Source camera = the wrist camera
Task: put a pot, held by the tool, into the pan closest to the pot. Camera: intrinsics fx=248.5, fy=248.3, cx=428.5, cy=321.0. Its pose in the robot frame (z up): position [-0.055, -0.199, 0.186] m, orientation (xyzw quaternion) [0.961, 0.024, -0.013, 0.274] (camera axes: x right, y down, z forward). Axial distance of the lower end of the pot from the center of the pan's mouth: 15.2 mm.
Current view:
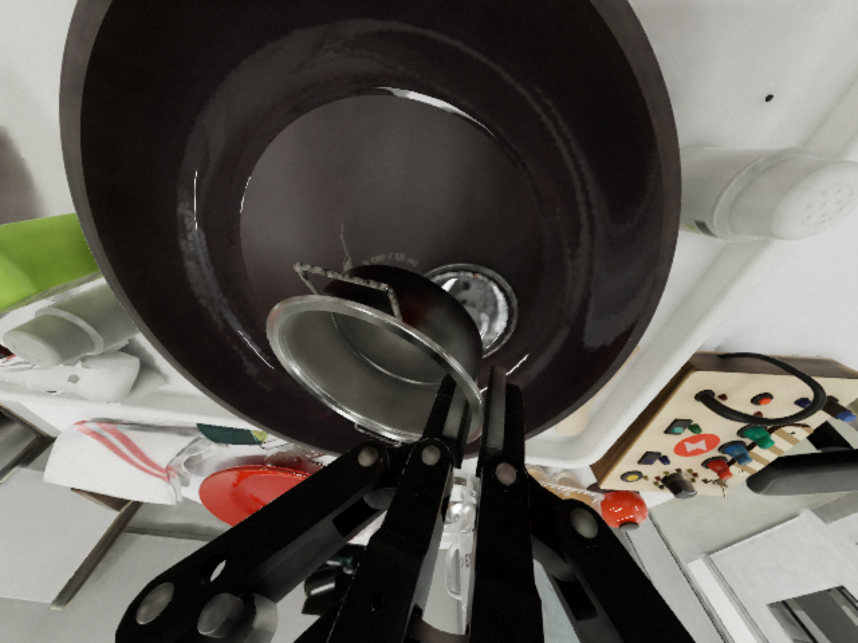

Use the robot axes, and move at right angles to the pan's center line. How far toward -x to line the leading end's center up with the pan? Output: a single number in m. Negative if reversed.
0.0169

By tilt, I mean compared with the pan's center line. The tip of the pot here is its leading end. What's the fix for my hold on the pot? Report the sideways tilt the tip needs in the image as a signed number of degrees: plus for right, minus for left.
-12°

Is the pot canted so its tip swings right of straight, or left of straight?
Right

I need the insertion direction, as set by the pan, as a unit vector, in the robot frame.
[0.00, 0.00, -1.00]

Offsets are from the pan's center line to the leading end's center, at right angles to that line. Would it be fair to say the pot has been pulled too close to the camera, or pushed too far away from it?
pulled

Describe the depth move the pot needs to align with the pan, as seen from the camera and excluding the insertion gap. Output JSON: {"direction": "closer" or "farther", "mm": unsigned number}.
{"direction": "farther", "mm": 7.4}

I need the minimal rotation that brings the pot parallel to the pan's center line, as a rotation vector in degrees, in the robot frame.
[-13, 17, 0]

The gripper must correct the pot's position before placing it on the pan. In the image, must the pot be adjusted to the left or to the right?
To the left

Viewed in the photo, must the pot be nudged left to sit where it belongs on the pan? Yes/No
Yes

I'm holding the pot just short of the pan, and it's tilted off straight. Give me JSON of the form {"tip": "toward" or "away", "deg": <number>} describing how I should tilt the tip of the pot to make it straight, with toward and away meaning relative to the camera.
{"tip": "away", "deg": 17}

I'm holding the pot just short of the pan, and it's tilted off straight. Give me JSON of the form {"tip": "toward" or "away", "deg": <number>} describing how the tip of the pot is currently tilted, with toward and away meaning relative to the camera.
{"tip": "toward", "deg": 17}
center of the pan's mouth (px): (378, 321)
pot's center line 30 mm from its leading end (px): (376, 379)
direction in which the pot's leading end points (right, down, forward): [0.33, -0.66, 0.67]
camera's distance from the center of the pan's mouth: 15.2 cm
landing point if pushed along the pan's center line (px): (406, 319)
